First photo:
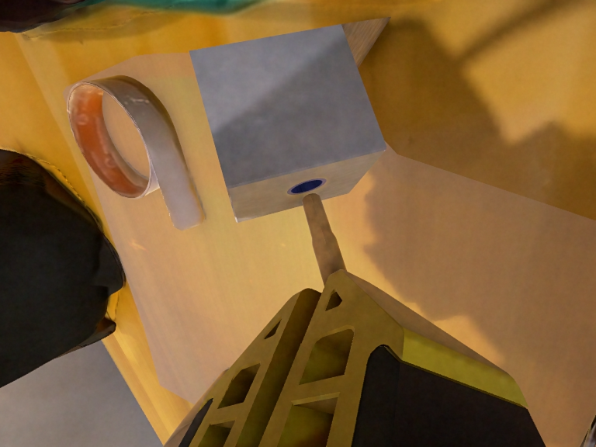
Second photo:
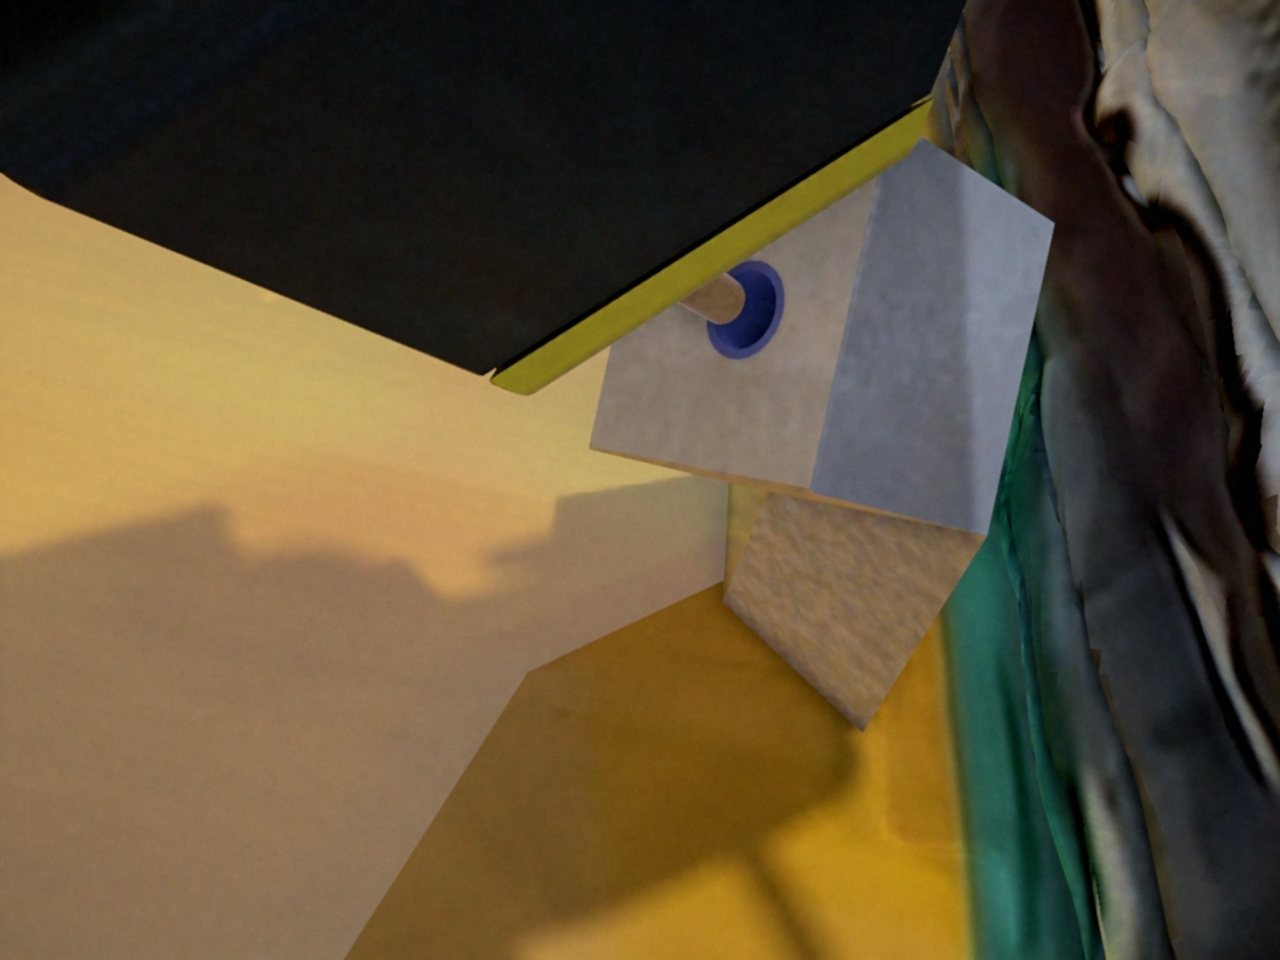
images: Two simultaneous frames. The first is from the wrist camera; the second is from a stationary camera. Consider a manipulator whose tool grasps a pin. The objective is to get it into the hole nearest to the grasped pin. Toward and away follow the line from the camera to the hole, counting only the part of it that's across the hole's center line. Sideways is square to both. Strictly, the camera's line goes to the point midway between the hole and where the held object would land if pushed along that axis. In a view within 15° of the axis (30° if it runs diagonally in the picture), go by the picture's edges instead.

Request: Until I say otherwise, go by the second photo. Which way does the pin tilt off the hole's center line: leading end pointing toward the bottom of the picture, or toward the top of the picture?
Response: Down
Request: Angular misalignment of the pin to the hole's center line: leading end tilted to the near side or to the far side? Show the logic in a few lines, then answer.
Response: Leading end at x=726, y=303
10 mm back along its center line: x=685, y=276
If it were straight, that would be at x=668, y=280
The difference has a component of 12.3 px to the near side
At about 6.09 px/mm, that's 12.3 / 6.09 = 2.0 mm
Its back end leans asin(2.0 / 10) = 12° that way, so its leading end points to the far side
So: Far side
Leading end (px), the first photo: x=310, y=197
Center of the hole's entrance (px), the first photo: x=306, y=186
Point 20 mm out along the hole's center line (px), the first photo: x=327, y=251
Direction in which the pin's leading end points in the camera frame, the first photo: [-0.25, -0.88, 0.39]
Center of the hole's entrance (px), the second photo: x=744, y=309
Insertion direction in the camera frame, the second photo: [0.70, 0.16, 0.70]
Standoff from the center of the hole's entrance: 3.4 mm
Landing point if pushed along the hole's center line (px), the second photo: x=744, y=310
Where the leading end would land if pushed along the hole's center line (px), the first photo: x=306, y=186
